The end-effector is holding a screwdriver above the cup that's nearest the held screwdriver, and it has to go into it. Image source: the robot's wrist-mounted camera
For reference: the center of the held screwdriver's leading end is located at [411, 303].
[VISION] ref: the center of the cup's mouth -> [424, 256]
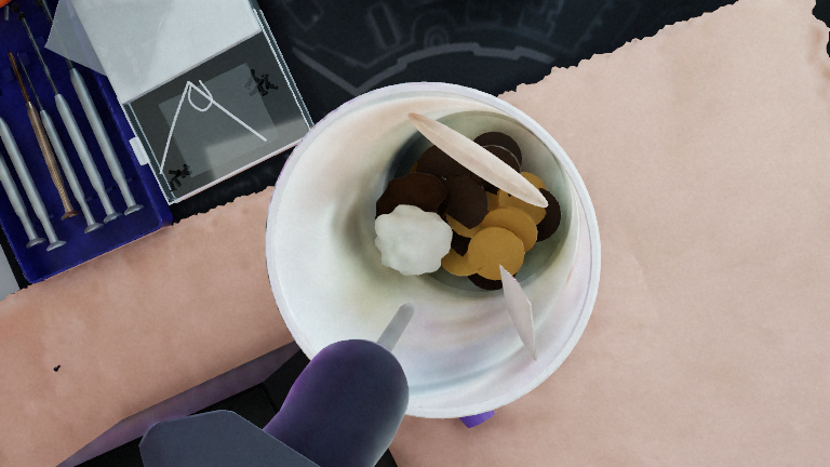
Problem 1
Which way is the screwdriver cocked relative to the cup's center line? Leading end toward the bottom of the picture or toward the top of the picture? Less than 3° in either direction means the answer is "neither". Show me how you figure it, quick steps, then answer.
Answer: Leading end at [411, 303]
50 mm back along its center line: [367, 374]
If it were straight, that would be at [357, 365]
The difference has a component of 7.9 px toward the bottom of the picture
At about 4.64 px/mm, that's 7.9 / 4.64 = 1.7 mm
Its back end leans asin(1.7 / 50) = 2° that way, so its leading end points toward the top of the picture
Answer: neither

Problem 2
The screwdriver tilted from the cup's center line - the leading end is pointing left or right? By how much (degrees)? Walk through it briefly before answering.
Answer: Leading end at [411, 303]
50 mm back along its center line: [367, 374]
If it were straight, that would be at [357, 365]
The difference has a component of 9.4 px right
At about 4.69 px/mm, that's 9.4 / 4.69 = 2.0 mm
Its back end leans asin(2.0 / 50) = 2° that way, so its leading end points left
Answer: left, 2°

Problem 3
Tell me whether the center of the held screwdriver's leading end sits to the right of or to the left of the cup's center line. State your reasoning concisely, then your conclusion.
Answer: Leading end at [411, 303], cup at [424, 256]
Gap along the axis ≈ 11.7 mm
Pushed straight in, it lands at [421, 292]
Its miss has a component of 3.7 px left
Scale that way ≈ 3.57 px/mm
Offset = 3.7 / 3.57 = 1.0 mm
Answer: left

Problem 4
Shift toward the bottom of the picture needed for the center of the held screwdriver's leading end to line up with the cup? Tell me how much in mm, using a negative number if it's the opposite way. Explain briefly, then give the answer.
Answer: Leading end at [411, 303], cup at [424, 256]
Gap along the axis ≈ 11.7 mm
Pushed straight in, it lands at [421, 292]
Its miss has a component of 35.9 px toward the bottom of the picture
Scale that way ≈ 3.55 px/mm
Offset = 35.9 / 3.55 = 10.1 mm
Answer: -10.1

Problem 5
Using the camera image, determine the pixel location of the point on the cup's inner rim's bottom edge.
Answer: [424, 411]

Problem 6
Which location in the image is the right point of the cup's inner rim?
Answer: [592, 264]

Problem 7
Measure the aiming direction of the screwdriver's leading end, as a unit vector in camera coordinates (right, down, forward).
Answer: [0.18, -0.21, 0.96]
